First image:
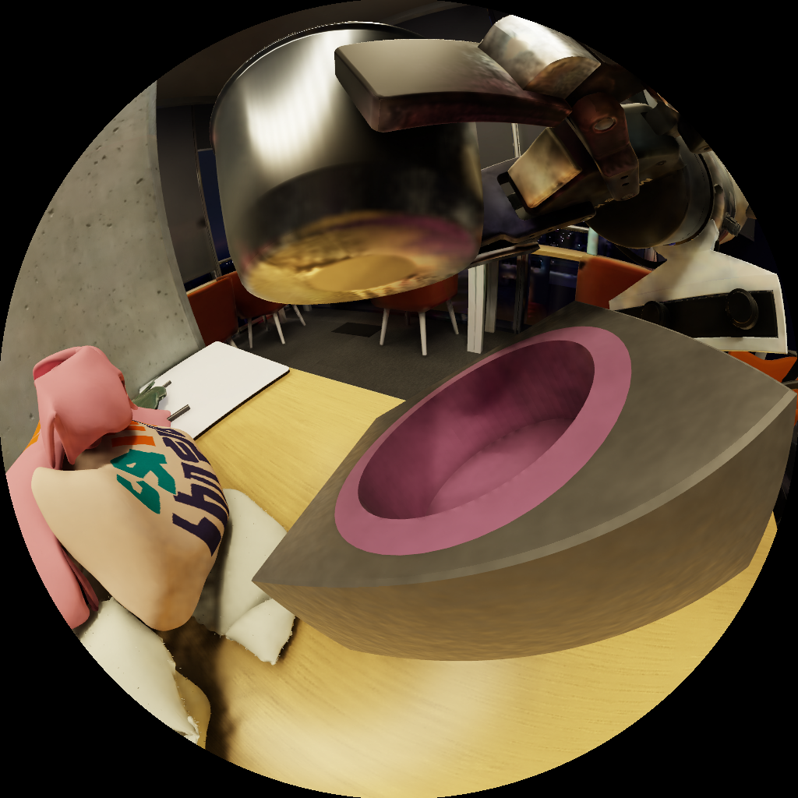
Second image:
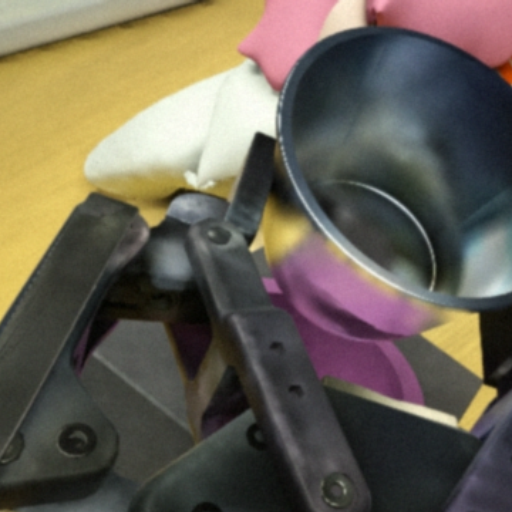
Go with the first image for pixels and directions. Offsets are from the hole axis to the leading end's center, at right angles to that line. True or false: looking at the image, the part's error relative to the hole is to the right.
False
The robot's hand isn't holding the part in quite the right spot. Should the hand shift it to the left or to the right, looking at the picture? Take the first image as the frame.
It should shift it to the right.
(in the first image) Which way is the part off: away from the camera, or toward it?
toward
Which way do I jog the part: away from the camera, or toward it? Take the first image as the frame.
away
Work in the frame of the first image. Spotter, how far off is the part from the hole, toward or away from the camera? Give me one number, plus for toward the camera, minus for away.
+4 mm
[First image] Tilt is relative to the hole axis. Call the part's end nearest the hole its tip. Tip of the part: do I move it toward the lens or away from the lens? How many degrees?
Away from the lens, 5°
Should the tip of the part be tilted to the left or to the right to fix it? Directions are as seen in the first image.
The tip should be tilted to the right.
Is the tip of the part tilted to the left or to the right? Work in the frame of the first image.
The tip is tilted to the left.
